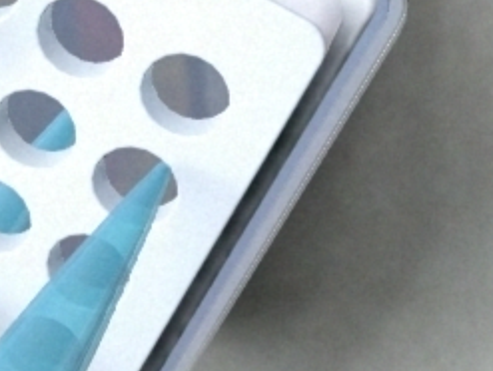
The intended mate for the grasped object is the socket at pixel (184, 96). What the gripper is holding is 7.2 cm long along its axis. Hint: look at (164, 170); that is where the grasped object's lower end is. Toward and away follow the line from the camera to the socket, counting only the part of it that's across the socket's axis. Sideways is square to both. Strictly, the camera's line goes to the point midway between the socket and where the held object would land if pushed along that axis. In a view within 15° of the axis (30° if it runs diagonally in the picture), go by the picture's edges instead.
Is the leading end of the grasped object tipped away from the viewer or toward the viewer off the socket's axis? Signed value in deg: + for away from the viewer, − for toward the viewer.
3

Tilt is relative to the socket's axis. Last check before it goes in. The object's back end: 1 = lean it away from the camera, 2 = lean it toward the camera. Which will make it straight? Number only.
1

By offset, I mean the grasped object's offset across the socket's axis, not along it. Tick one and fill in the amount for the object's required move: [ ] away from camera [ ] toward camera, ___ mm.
Toward camera, 6.0 mm

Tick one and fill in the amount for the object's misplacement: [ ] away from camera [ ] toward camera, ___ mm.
Away from camera, 6.0 mm
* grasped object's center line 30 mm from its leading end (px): (50, 345)
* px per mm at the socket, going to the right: 11.5
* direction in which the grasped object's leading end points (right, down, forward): [0.29, -0.24, 0.93]
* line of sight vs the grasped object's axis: 28 degrees
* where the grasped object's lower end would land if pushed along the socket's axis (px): (170, 157)
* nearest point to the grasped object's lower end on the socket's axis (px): (178, 108)
